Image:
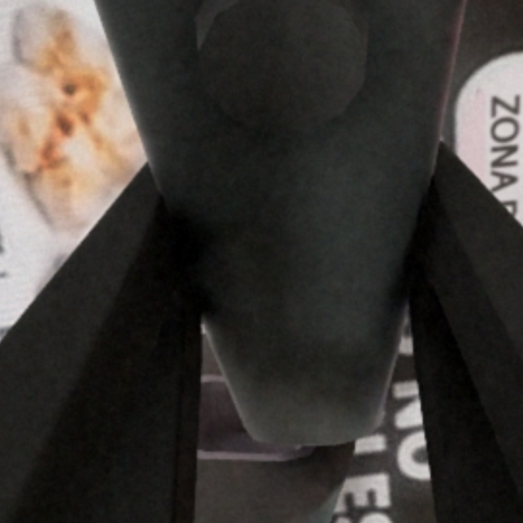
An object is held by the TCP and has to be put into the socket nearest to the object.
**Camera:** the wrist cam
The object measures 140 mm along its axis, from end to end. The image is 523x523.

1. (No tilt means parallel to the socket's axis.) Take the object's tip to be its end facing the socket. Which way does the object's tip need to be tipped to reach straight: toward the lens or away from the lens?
Toward the lens, by 10°.
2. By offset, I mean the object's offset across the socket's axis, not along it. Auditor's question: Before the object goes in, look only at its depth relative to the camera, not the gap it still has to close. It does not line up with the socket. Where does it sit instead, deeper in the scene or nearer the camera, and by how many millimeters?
Nearer the camera, 1.6 mm
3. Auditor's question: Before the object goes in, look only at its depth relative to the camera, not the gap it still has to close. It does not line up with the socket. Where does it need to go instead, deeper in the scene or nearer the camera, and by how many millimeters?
Deeper in the scene, 1.6 mm
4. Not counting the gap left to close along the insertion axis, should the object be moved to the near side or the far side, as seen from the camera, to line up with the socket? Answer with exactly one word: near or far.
far
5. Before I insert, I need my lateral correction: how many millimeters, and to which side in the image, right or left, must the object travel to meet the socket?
13.7 mm, left
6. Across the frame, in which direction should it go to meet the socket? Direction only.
left
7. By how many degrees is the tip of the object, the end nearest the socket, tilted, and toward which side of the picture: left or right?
7° to the right
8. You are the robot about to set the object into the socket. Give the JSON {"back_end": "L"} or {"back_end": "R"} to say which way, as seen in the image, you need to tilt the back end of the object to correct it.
{"back_end": "R"}
